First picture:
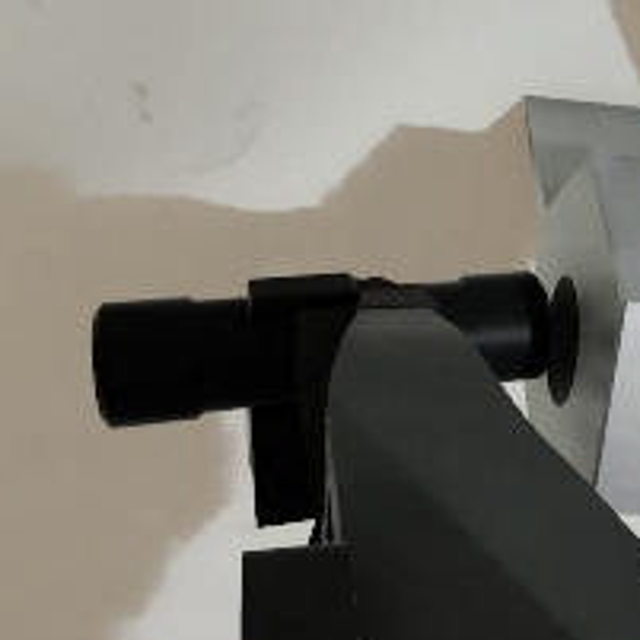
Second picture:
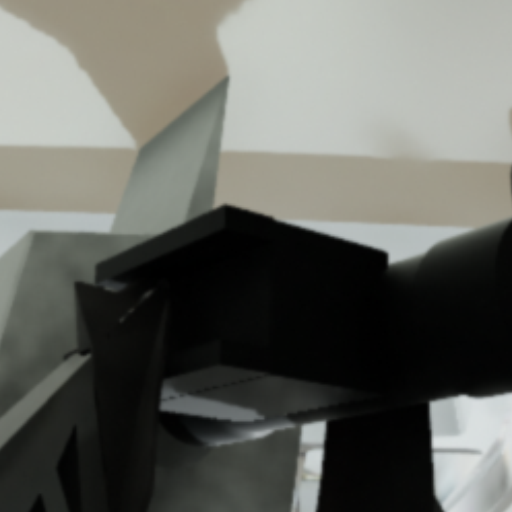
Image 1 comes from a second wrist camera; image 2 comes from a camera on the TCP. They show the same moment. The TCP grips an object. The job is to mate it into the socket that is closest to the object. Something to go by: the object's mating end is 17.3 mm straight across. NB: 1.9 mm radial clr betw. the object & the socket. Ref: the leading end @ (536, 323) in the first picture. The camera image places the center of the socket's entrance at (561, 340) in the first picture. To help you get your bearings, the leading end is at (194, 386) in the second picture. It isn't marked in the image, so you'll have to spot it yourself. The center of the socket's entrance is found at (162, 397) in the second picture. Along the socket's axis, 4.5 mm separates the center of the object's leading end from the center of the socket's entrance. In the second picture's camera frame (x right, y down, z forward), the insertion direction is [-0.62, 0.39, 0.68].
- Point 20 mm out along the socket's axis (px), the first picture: (437, 333)
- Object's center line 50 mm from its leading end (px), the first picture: (207, 356)
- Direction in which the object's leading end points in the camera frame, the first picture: [0.95, -0.08, 0.30]
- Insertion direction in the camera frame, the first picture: [0.99, 0.07, 0.16]
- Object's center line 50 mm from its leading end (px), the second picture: (456, 320)
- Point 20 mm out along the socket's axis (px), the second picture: (250, 349)
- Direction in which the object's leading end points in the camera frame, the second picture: [-0.59, 0.22, 0.78]
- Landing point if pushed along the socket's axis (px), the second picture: (176, 396)
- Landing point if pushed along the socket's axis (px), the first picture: (563, 325)

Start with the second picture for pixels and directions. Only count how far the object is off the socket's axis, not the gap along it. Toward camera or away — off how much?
2 mm away from the camera.

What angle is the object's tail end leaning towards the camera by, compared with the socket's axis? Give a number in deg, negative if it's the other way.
8.5

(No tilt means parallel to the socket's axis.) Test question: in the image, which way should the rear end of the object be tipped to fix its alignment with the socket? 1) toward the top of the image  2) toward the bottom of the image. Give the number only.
1

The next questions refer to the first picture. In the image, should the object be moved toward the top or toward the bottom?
Bottom

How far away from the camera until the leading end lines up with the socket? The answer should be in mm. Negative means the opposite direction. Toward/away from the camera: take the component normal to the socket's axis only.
1
